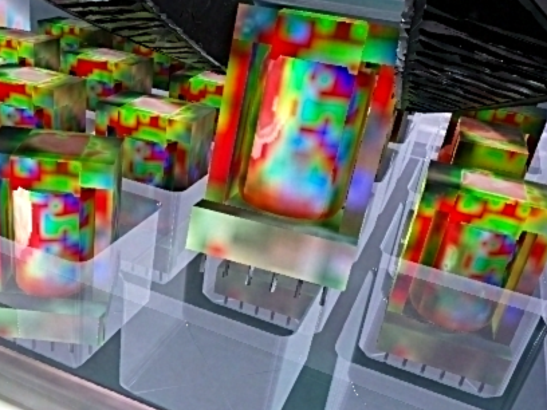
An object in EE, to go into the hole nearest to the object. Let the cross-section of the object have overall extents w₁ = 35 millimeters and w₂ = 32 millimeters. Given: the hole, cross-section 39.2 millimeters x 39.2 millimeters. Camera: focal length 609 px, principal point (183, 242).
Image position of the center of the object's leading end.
(274, 264)
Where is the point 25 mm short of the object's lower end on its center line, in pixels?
(298, 155)
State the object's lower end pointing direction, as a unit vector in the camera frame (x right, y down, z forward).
[-0.16, 0.93, 0.34]
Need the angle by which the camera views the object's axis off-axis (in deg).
69.7
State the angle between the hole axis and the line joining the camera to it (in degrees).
60.2
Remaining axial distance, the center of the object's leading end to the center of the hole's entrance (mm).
4 mm
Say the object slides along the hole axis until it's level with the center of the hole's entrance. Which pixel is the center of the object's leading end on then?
(271, 279)
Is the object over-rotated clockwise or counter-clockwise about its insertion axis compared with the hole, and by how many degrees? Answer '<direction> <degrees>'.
counter-clockwise 5.8
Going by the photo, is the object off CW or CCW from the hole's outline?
It's off 5.8° CCW.
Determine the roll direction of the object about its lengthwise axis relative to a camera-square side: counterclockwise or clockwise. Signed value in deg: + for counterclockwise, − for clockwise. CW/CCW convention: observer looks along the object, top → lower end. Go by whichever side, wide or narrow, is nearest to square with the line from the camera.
-6.9
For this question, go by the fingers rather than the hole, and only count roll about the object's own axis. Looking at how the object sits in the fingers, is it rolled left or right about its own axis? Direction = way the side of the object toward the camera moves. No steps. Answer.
right
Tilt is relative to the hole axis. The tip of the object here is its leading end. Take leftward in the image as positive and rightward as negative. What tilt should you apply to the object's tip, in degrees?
-1.9°
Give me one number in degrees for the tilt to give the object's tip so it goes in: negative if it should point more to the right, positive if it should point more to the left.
-1.9°
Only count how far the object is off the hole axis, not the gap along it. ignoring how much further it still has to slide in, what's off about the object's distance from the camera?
it's too close
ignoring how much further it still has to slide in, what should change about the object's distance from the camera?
make it farther
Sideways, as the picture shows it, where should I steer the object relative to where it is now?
Further left
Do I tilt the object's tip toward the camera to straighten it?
No.
